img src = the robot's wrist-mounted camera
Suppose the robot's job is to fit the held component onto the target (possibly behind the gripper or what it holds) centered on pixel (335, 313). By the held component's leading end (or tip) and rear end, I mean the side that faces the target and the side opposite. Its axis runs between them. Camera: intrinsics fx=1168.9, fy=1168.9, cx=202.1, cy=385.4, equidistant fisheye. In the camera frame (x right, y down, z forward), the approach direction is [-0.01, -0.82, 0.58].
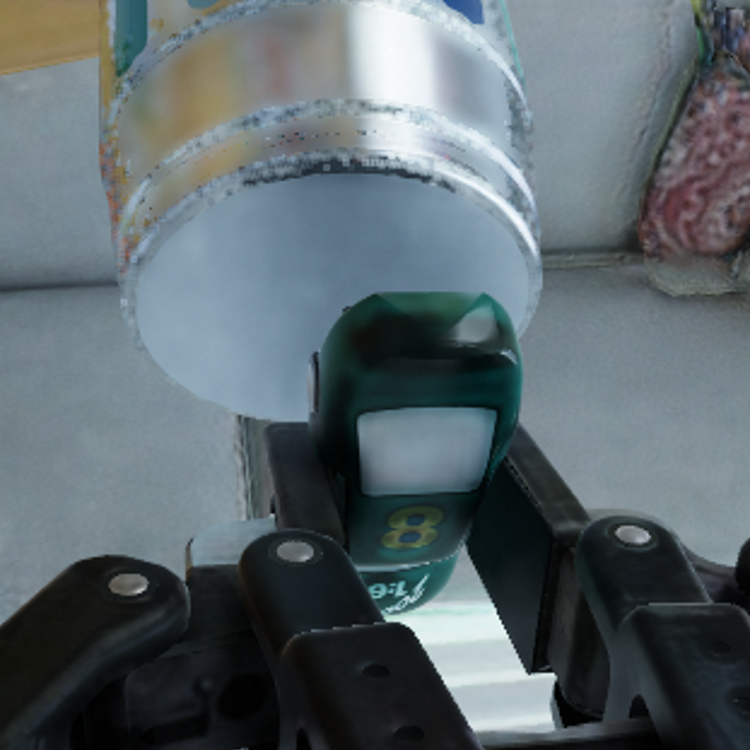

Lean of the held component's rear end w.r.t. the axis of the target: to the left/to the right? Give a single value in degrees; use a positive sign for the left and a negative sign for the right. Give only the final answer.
-2

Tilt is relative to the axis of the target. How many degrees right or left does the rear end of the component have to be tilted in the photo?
2° left.

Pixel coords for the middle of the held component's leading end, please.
[384, 443]

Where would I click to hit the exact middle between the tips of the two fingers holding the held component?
[387, 480]

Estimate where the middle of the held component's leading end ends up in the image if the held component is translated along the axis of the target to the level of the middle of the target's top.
[372, 340]

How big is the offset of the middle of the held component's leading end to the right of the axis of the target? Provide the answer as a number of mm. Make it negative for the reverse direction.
5.3

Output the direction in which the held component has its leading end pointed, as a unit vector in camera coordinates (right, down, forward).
[-0.04, -0.80, 0.59]

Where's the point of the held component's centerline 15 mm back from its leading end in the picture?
[397, 530]

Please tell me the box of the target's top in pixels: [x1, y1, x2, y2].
[125, 160, 542, 428]

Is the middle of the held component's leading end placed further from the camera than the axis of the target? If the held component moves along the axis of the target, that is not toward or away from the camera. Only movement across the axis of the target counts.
yes
